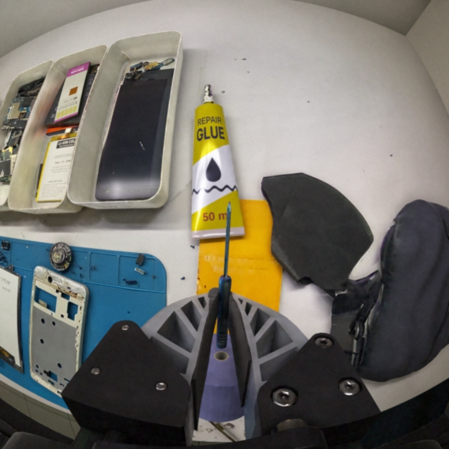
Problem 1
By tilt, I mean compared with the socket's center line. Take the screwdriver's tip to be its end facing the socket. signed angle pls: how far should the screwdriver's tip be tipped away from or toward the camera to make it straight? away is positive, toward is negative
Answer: -5°
